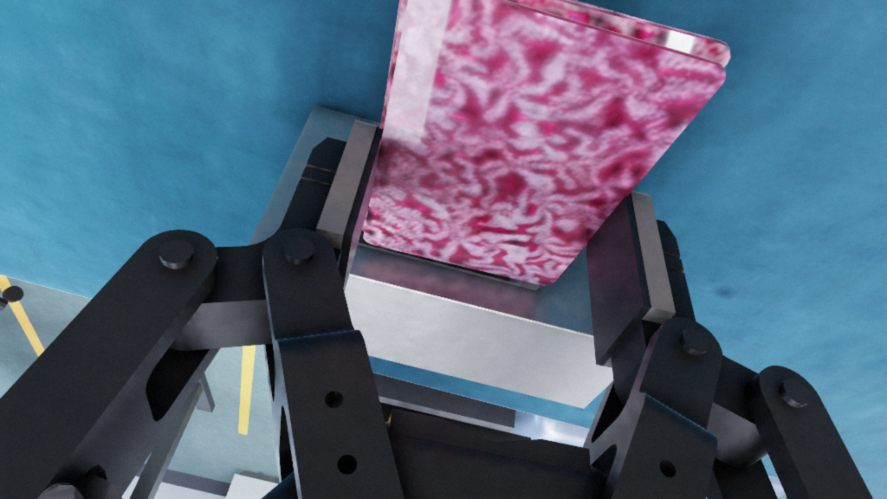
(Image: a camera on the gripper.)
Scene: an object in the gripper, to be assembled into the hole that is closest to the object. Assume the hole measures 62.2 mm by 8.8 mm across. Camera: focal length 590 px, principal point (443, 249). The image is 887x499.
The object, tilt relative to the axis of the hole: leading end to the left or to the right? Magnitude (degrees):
left, 2°
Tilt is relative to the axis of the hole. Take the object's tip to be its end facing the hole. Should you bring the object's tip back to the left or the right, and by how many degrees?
The right, 2°
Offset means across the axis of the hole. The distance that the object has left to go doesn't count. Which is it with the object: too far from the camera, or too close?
Too close to the camera, 2.9 mm.
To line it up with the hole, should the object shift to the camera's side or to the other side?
the other side
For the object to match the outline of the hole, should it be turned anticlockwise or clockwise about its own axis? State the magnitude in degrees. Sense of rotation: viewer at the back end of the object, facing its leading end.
clockwise, 2°
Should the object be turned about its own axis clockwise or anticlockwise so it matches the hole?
clockwise
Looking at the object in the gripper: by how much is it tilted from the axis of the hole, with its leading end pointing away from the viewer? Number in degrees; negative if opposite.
6
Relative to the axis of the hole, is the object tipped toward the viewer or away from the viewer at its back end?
toward
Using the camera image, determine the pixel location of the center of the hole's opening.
(424, 247)
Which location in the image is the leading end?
(459, 257)
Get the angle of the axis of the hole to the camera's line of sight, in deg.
37°
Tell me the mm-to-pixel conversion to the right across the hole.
3.3
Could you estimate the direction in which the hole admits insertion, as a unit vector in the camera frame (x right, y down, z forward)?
[-0.20, 0.58, 0.79]
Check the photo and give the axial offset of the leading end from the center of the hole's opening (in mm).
4.7 mm
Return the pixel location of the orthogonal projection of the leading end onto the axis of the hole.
(427, 238)
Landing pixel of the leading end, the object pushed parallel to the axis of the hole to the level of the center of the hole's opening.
(455, 266)
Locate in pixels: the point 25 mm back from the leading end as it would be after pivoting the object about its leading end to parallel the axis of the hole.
(480, 202)
